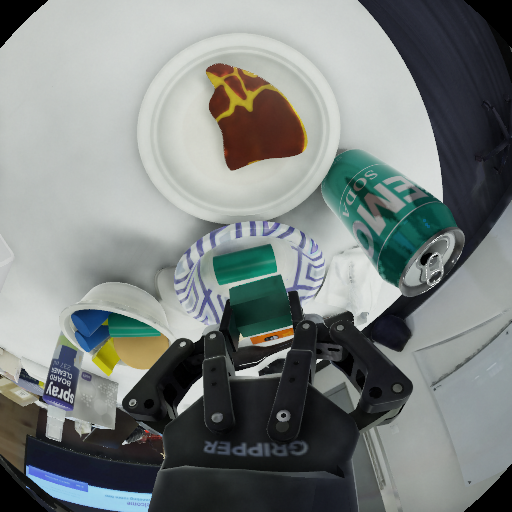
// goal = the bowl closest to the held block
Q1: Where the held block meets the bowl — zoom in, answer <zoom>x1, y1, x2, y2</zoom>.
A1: <zoom>130, 100, 380, 350</zoom>
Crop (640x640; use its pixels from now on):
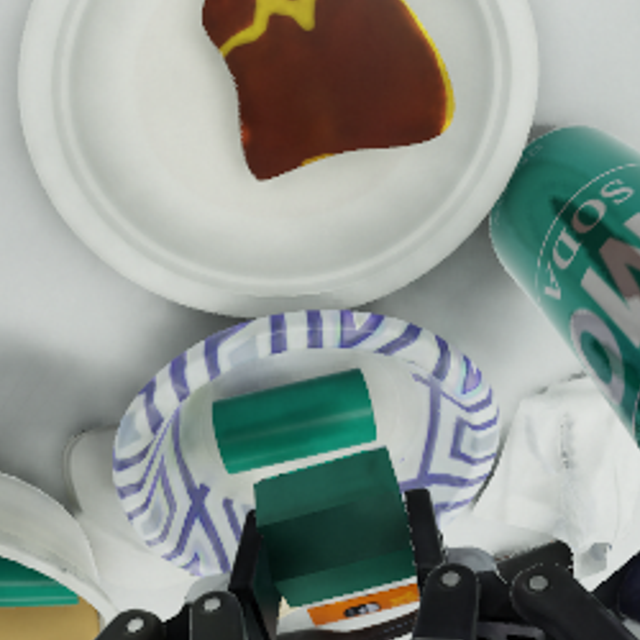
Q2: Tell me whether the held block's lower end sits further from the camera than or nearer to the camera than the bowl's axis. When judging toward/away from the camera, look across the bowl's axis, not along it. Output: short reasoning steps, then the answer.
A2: Leading end at (329, 477), bowl at (315, 484)
Gap along the axis ≈ 22.3 mm
Pushed straight in, it lands at (319, 430)
Its miss has a component of 52.7 px nearer to the camera
Scale that way ≈ 1.85 px/mm
Offset = 52.7 / 1.85 = 28.5 mm
=> nearer
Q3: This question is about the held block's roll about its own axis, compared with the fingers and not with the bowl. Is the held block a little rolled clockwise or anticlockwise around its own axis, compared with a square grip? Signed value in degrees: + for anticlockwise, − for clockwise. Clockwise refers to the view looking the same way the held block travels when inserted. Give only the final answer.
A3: 4
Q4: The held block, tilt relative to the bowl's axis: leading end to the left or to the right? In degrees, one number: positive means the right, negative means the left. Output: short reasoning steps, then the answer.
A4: Leading end at (329, 477)
30 mm back along its center line: (344, 554)
If it were straight, that would be at (346, 554)
The difference has a component of 1.8 px to the left
At about 3.48 px/mm, that's 1.8 / 3.48 = 0.5 mm
Its tail end leans asin(0.5 / 30) = 1° that way, so its leading end points to the right
=> 1
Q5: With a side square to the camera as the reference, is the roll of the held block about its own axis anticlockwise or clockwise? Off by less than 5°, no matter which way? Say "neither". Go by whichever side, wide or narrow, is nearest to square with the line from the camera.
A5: anticlockwise
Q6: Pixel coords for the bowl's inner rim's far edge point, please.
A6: (334, 571)
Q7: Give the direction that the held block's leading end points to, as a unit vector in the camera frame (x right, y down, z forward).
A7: [-0.14, -0.64, 0.75]
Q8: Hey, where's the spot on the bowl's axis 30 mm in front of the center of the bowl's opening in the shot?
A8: (327, 548)
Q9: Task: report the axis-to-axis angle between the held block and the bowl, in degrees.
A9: 1
